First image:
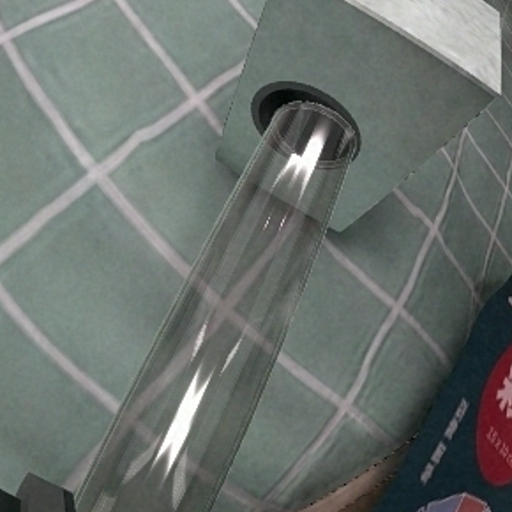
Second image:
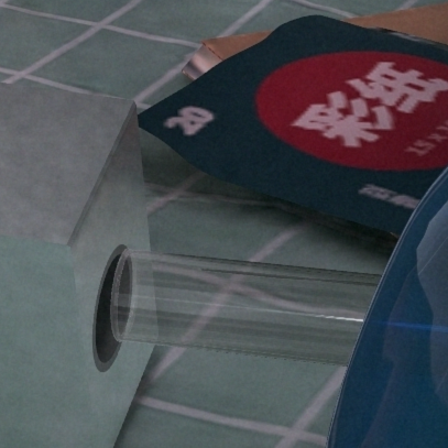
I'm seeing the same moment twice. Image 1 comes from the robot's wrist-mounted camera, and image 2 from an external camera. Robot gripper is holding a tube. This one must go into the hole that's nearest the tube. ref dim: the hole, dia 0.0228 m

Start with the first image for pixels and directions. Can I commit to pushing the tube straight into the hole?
Not yet. Tilt the tube's back end 4° left, pivoting on its leading end. Move the tube 2.5 mm left and 1.9 mm away from the camera. Then guide it straight in.
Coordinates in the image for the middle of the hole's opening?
[303, 129]
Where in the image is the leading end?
[313, 134]
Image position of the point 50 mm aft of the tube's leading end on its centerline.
[212, 356]
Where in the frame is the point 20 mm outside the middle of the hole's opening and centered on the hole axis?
[263, 198]
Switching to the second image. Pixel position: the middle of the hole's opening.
[112, 308]
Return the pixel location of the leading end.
[122, 294]
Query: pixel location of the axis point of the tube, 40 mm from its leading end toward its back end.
[313, 315]
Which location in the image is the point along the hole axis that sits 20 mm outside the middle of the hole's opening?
[206, 324]
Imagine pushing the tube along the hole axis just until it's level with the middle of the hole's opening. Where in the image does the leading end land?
[115, 293]
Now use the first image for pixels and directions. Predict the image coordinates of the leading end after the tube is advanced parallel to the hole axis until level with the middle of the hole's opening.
[316, 130]
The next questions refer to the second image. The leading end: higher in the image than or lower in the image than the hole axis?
Higher
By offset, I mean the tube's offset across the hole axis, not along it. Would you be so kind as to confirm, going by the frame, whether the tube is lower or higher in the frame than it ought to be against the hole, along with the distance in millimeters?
Higher, 3.1 mm
